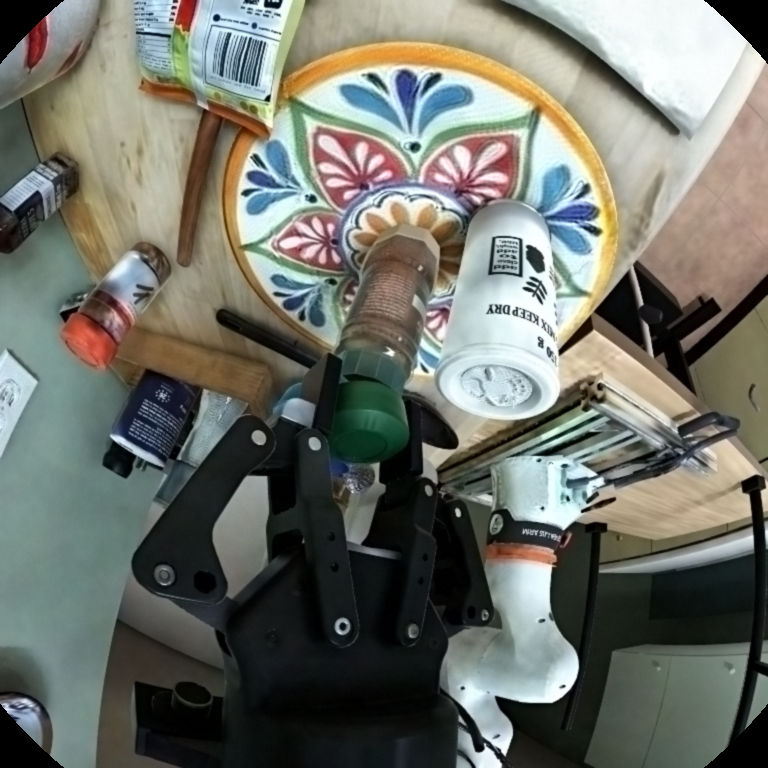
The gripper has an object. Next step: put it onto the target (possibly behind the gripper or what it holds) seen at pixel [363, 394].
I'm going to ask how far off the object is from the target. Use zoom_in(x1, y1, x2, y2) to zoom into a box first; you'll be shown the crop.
zoom_in(310, 350, 470, 510)
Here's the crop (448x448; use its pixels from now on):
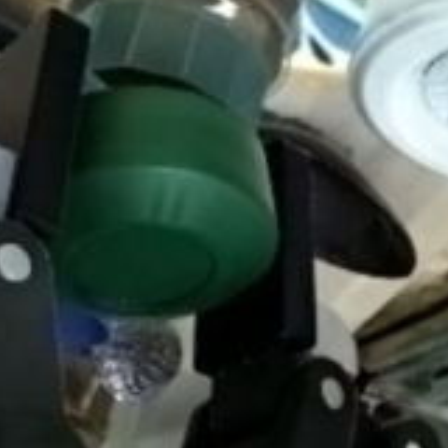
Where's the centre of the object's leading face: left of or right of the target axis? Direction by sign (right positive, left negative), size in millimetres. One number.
0.4
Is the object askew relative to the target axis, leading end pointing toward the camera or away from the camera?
away
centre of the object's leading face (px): (139, 173)
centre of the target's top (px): (150, 123)
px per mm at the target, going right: 6.2
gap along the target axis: 9.1 mm
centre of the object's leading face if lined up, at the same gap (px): (136, 172)
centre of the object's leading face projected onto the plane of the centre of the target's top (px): (153, 124)
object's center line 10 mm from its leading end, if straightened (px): (122, 229)
